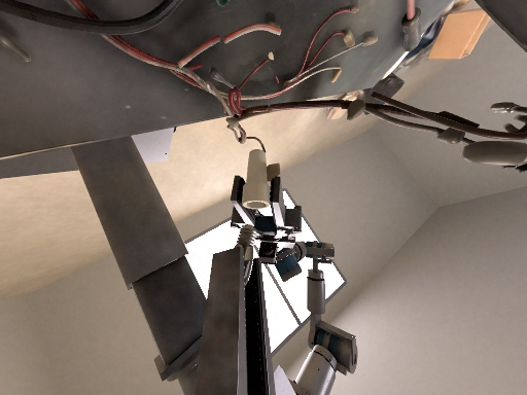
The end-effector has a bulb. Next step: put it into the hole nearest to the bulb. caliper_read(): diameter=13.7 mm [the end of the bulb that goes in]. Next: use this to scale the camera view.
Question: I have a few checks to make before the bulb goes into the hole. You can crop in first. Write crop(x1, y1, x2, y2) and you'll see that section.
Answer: crop(180, 180, 290, 290)
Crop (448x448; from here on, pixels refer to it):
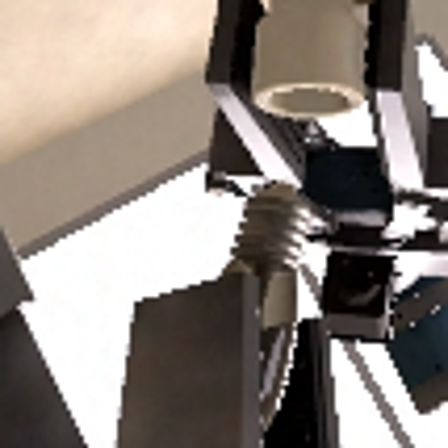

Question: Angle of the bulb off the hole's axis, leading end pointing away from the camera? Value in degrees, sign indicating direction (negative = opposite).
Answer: 7

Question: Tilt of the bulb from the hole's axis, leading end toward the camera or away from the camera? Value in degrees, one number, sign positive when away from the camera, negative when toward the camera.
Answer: 7

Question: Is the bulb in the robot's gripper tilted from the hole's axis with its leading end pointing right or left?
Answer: right

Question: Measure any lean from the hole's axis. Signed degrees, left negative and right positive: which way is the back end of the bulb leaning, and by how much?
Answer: -12°

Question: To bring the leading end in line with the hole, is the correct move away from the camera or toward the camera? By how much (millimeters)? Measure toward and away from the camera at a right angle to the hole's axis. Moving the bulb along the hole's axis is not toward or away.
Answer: Can't tell exactly from this view: somewhere between 17.0 mm toward and 6.0 mm toward. I'd look again from closer, or from another side.

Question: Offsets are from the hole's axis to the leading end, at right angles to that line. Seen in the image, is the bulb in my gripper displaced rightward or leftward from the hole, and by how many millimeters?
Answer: Leftward, 3.9 mm

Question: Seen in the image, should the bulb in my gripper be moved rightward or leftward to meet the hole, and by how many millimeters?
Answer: Rightward, 3.9 mm
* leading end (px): [285, 184]
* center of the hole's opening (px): [309, 102]
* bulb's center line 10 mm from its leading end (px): [272, 234]
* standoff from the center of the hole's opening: 13.6 mm
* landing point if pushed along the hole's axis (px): [288, 118]
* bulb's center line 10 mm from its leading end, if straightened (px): [283, 236]
